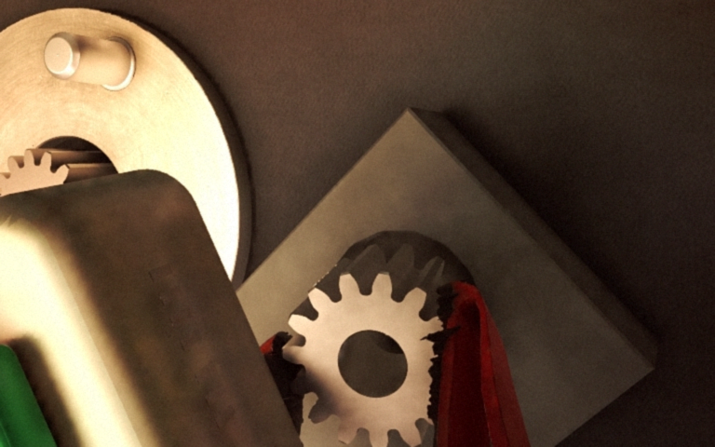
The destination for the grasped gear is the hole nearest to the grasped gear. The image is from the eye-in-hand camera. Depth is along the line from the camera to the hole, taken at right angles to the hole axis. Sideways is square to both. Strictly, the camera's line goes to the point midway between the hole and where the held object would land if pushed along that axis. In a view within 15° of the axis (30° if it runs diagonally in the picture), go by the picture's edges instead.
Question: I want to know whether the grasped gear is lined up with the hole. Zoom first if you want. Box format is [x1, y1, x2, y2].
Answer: [230, 117, 560, 447]
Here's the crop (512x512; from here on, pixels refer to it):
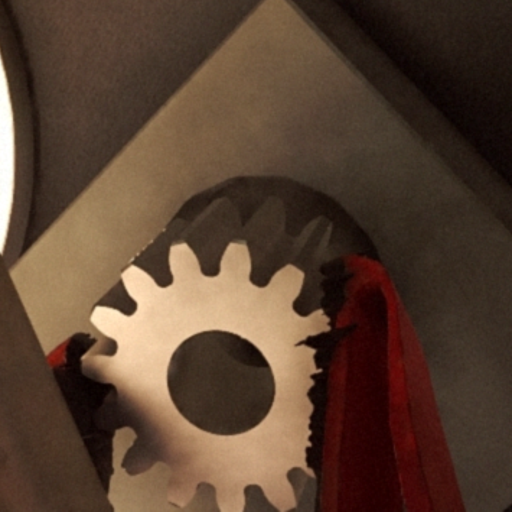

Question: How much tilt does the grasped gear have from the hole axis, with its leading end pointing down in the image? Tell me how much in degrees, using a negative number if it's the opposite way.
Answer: -10

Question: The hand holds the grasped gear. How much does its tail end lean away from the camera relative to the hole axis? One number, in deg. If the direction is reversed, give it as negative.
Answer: -2

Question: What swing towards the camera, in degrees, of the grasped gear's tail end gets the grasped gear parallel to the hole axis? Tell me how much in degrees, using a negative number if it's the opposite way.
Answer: -2

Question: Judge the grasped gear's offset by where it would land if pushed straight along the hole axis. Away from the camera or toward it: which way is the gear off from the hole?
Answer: toward

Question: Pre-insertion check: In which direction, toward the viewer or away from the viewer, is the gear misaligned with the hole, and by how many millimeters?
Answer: Toward the viewer, 1.0 mm

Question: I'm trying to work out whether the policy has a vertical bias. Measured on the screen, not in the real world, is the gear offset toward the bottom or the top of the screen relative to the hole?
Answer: Bottom

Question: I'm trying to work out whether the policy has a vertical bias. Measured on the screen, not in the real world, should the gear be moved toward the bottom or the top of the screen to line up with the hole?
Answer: Top
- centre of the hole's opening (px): (263, 304)
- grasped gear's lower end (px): (257, 322)
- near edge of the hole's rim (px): (372, 240)
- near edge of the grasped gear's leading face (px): (367, 256)
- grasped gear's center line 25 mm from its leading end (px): (221, 382)
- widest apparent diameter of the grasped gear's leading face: 263 px
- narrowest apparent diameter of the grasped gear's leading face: 241 px
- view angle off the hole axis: 23°
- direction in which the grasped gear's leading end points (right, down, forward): [0.26, -0.21, 0.94]
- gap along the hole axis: 8.2 mm
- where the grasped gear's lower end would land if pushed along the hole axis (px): (274, 312)
